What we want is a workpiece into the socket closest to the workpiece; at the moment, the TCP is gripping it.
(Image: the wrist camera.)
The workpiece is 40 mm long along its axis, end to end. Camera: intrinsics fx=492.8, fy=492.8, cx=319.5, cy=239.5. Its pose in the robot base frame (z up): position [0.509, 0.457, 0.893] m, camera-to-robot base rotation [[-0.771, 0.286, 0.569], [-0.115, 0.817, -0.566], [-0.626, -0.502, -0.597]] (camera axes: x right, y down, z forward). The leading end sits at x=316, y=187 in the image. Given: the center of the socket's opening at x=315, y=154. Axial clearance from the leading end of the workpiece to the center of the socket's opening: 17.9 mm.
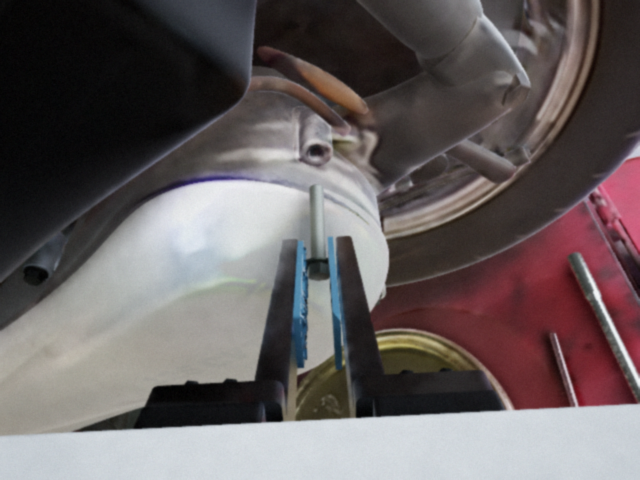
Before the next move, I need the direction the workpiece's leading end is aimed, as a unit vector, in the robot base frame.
[0.00, -0.97, 0.22]
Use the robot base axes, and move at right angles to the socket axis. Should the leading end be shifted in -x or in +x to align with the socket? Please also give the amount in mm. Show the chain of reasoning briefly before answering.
Move right ≈ 0.2 mm, along [-0.78, -0.14, -0.61]
Move away from the camera ≈ -3.1 mm, along [0.60, 0.11, -0.79]
x: 0.2 × -0.78 + -3.1 × 0.6 = -2.0 mm
=> 2.0 mm -x
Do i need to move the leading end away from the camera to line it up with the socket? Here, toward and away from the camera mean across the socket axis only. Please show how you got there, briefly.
Leading end at x=316, y=187, socket at x=315, y=154
Gap along the axis ≈ 17.9 mm
Pushed straight in, it lands at x=315, y=159
Its miss has a component of 5.6 px away from the camera
Scale that way ≈ 1.8 px/mm
Offset = 5.6 / 1.8 = 3.1 mm
=> No
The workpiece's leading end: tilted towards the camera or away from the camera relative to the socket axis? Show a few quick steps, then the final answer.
Leading end at x=316, y=187
30 mm back along its center line: x=318, y=253
If it were straight, that would be at x=318, y=241
The difference has a component of 14.4 px away from the camera
At about 1.69 px/mm, that's 14.4 / 1.69 = 8.5 mm
Its back end leans asin(8.5 / 30) = 16° that way, so its leading end points towards the camera
=> Towards
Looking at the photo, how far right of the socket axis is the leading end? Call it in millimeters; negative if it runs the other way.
-0.2
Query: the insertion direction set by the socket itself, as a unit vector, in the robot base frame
[0.18, -0.98, 0.00]
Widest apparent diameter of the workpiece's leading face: 14 px
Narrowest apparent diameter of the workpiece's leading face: 7 px
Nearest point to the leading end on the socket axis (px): x=316, y=181
